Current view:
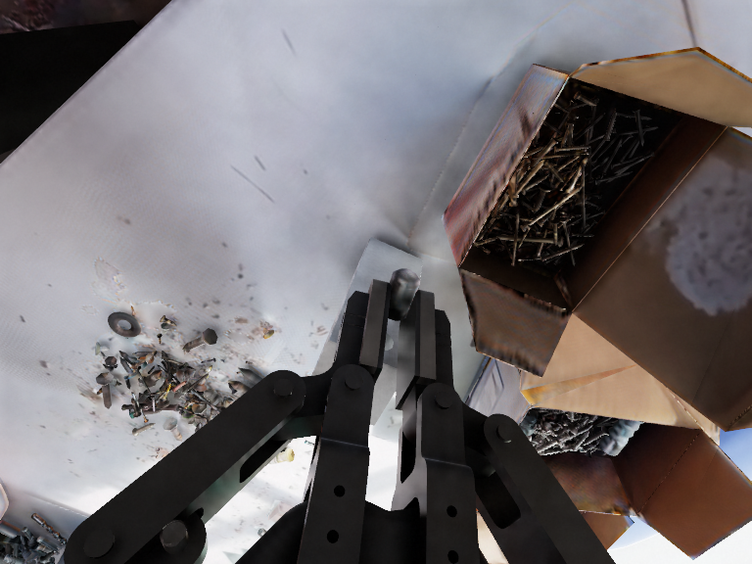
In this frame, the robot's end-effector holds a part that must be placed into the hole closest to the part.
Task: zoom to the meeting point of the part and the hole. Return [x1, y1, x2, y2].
[330, 250, 480, 400]
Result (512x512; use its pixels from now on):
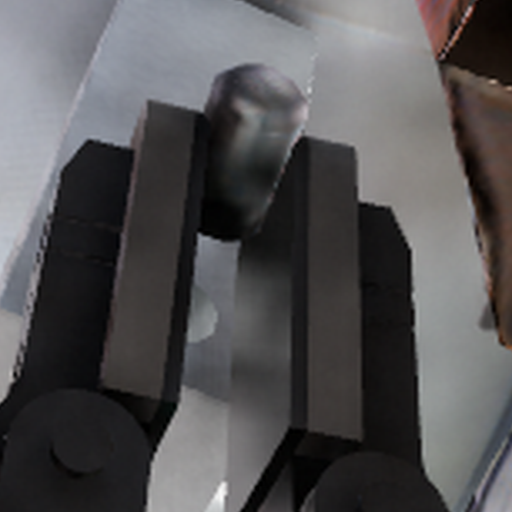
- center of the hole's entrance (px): [166, 302]
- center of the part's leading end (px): [219, 208]
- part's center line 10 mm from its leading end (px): [245, 139]
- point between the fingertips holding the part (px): [222, 225]
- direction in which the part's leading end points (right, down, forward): [-0.24, 0.76, 0.60]
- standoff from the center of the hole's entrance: 17 mm
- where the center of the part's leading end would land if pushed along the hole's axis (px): [160, 316]
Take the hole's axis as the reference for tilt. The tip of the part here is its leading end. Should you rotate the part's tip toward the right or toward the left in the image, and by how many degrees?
Toward the left, 6°
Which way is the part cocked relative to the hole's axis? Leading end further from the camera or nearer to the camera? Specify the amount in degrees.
6° further
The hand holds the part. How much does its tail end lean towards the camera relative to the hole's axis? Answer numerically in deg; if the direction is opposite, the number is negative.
+6
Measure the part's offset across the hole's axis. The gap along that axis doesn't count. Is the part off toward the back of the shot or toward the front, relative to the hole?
Toward the front
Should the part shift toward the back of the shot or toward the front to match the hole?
Toward the back
